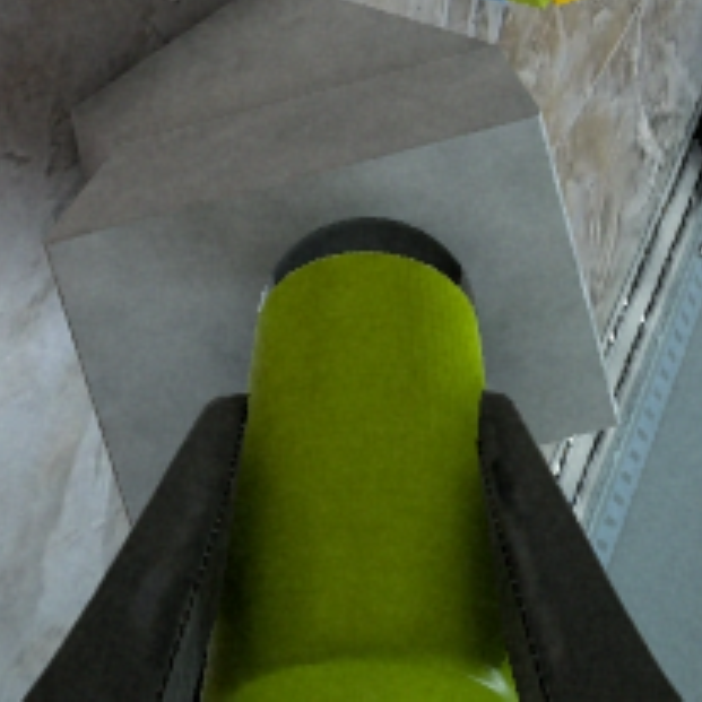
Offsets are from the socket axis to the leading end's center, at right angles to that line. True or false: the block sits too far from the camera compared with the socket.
False
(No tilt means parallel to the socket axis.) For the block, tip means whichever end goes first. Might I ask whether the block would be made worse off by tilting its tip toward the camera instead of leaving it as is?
Yes
